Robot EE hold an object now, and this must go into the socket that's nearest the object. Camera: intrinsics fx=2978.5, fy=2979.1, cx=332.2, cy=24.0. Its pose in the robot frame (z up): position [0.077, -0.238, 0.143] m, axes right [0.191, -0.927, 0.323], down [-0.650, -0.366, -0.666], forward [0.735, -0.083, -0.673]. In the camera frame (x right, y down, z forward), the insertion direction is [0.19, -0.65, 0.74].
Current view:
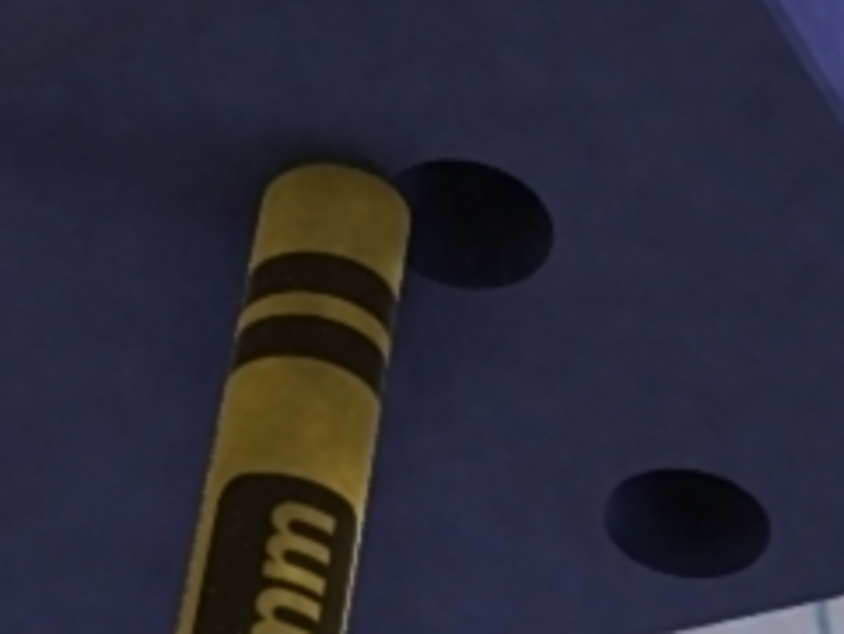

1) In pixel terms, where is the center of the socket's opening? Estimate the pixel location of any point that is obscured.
(464, 225)

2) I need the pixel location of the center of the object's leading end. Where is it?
(337, 205)

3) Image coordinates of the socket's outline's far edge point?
(447, 285)

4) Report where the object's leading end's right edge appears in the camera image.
(410, 219)

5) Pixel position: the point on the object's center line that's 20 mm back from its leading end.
(280, 521)

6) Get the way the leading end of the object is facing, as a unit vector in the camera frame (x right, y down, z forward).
[0.14, -0.75, 0.64]

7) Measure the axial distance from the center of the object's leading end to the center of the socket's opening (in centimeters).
0.07 cm

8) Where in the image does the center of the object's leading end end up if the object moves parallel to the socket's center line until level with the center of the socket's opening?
(340, 196)

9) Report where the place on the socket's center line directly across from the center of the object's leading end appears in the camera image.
(462, 234)

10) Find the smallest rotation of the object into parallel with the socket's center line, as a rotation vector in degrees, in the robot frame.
[0, 7, -5]

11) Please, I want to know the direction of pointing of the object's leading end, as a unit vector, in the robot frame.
[0.99, 0.09, 0.12]

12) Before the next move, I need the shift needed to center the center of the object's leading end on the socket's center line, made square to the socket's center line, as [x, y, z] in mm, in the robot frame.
[0.0, -6.8, 1.4]

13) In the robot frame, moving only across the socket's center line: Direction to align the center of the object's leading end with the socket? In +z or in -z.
+z

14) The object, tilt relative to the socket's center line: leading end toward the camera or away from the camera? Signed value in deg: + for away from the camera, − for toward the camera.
-7

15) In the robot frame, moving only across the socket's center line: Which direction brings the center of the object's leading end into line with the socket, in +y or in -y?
-y
